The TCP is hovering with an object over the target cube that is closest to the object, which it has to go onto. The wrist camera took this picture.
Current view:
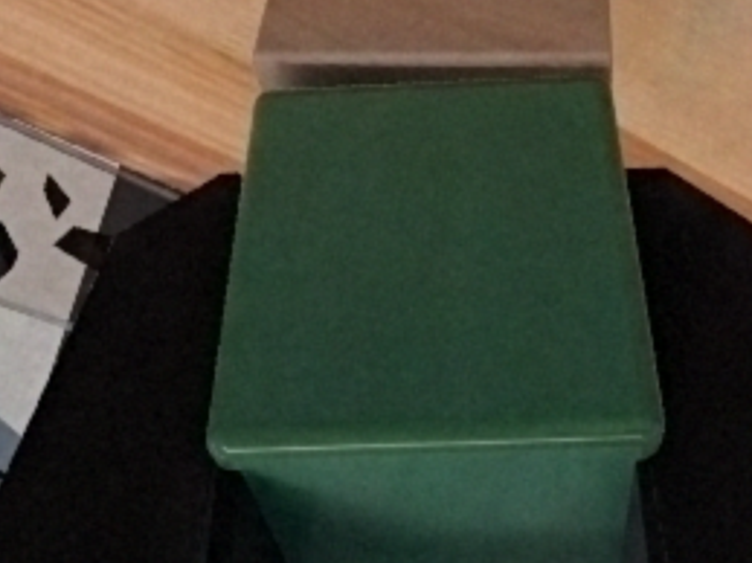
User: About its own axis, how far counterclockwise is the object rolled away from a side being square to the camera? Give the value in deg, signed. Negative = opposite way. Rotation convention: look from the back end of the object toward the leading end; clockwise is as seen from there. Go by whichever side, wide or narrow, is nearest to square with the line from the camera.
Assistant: 3
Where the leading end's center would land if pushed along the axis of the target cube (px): [443, 161]
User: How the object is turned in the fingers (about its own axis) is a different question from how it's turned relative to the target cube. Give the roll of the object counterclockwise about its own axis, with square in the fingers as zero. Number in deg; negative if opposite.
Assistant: 0
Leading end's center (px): [441, 178]
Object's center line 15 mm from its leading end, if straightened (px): [426, 343]
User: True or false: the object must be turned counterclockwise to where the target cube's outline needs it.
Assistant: True
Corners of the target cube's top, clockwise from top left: [247, 60], [614, 62], [609, 247], [309, 239]
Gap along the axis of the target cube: 1.7 mm
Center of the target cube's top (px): [443, 161]
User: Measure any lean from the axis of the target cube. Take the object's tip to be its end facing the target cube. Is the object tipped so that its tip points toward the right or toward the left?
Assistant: Its tip points toward the left.
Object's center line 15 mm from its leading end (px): [443, 341]
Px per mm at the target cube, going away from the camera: 6.1
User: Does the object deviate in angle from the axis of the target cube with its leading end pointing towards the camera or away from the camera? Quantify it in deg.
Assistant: 2° away
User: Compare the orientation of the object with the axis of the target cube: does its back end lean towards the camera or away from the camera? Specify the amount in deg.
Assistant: 2° towards
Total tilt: 5°
